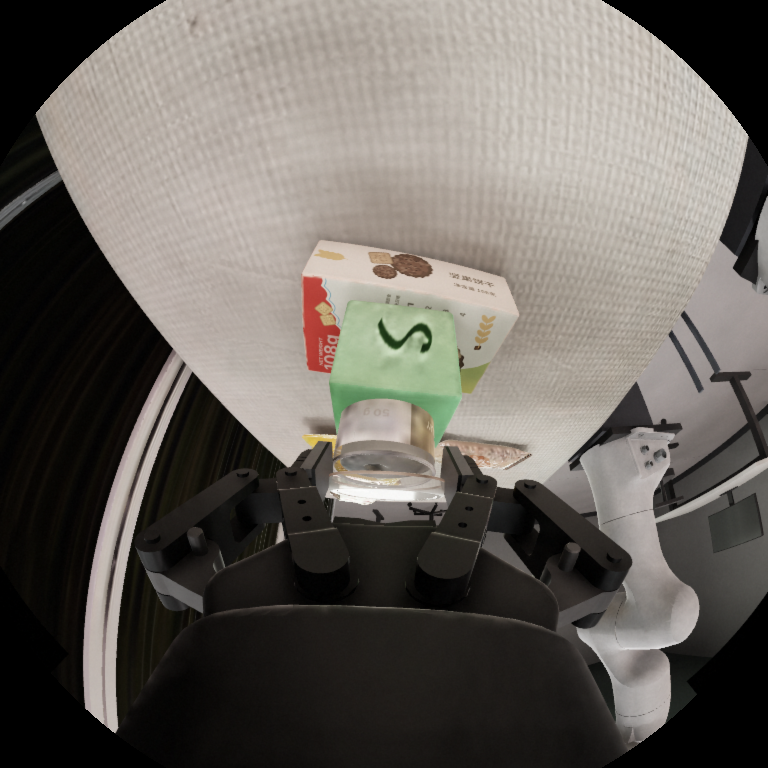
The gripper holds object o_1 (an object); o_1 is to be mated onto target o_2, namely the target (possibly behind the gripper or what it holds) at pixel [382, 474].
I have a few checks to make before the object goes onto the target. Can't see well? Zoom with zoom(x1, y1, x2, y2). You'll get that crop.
zoom(280, 340, 500, 560)
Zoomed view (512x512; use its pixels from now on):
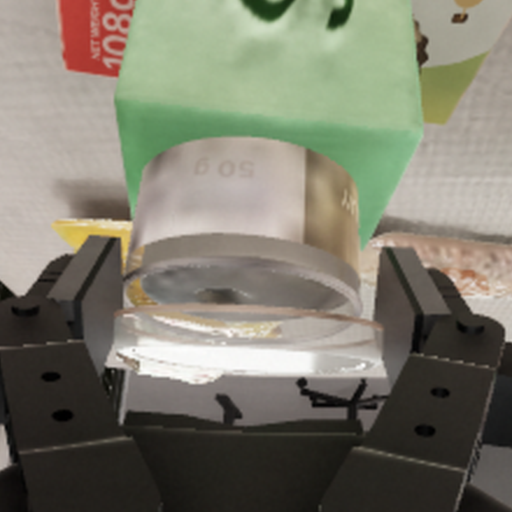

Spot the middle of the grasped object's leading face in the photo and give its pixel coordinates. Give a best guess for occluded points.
(249,329)

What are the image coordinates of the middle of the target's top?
(239,311)

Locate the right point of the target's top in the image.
(362,318)

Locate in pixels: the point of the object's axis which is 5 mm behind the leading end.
(248,350)

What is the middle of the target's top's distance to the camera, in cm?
17.2 cm

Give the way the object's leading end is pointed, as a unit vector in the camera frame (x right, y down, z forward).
[0.06, -0.89, 0.45]

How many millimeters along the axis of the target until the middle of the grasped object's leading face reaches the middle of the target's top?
6 mm

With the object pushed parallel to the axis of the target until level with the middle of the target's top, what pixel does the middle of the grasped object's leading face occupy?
(251,304)

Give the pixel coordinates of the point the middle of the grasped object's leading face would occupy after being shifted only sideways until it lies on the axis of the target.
(237,335)

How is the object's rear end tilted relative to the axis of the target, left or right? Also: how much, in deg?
right, 1°

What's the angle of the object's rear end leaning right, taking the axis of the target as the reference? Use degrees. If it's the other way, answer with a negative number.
1

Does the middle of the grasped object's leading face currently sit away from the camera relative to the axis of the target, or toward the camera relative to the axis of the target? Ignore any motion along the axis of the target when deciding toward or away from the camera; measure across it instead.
toward

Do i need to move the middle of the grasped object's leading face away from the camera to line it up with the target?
yes

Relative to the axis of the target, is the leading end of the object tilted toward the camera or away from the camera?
toward
